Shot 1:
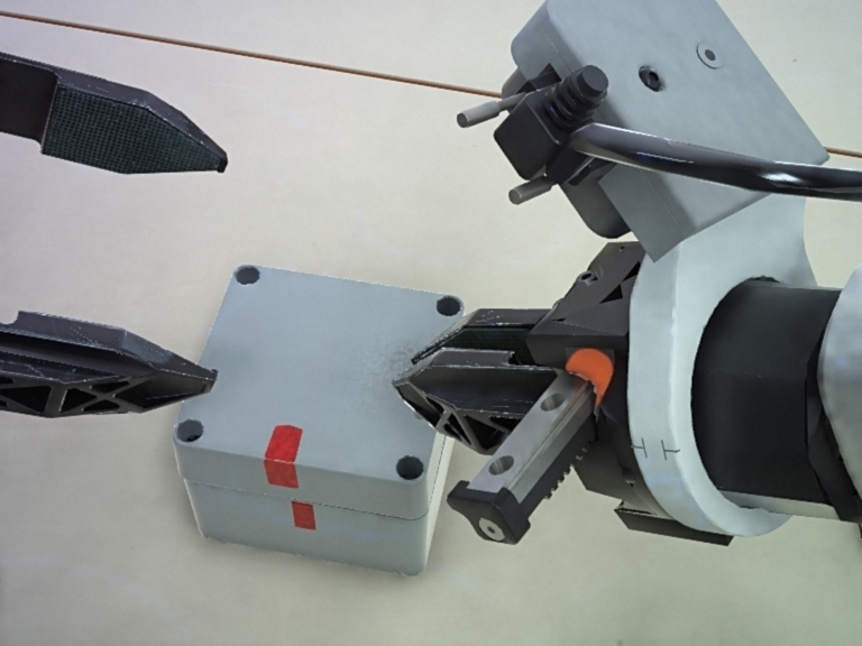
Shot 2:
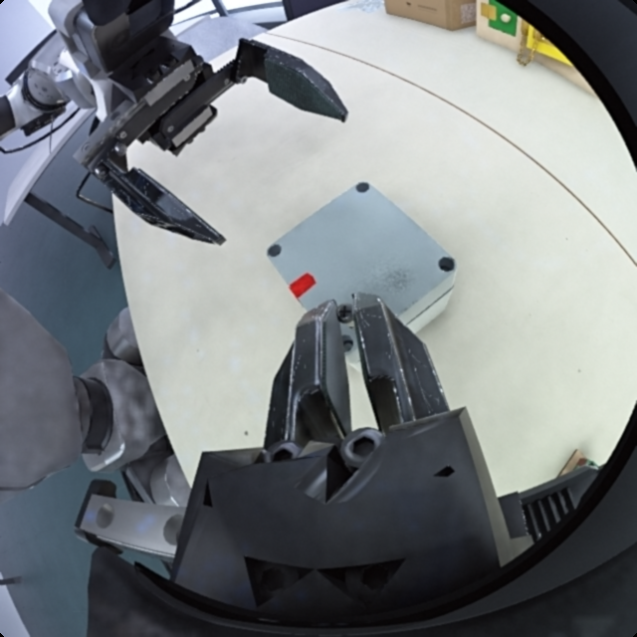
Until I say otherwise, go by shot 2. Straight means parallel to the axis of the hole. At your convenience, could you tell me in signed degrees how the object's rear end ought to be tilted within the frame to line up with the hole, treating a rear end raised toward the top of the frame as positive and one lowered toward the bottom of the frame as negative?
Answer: +5°

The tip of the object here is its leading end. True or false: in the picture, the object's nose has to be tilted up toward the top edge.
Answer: False

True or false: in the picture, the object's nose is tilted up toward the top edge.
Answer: True

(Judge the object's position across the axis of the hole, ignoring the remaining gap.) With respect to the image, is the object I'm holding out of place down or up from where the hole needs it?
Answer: up

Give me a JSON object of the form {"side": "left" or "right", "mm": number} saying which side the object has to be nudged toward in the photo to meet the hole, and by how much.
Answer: {"side": "left", "mm": 7.5}
